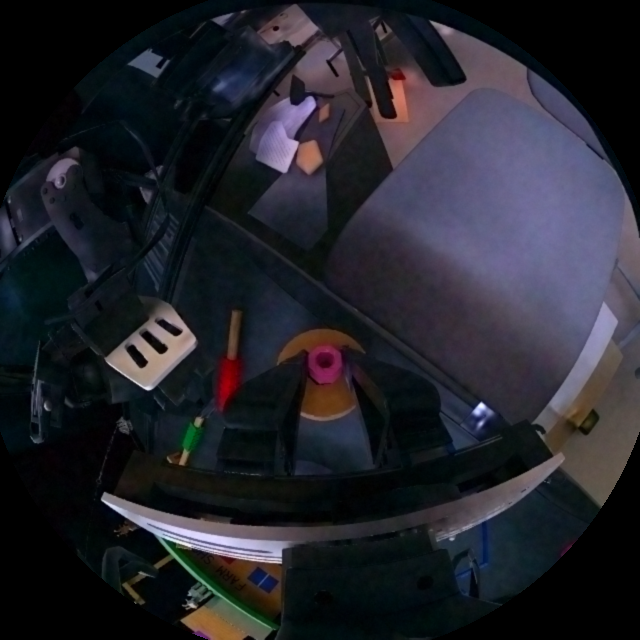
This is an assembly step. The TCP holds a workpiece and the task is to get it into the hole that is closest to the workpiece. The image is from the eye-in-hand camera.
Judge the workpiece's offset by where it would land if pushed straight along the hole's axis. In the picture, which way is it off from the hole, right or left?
right

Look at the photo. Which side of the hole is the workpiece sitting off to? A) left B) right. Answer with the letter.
B

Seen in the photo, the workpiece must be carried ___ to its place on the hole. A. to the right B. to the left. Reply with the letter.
B

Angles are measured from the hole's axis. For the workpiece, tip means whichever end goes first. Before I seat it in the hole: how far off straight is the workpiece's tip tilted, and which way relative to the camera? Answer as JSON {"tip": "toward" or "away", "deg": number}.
{"tip": "toward", "deg": 5}

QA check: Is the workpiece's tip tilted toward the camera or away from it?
The tip is tilted 5° toward the camera.
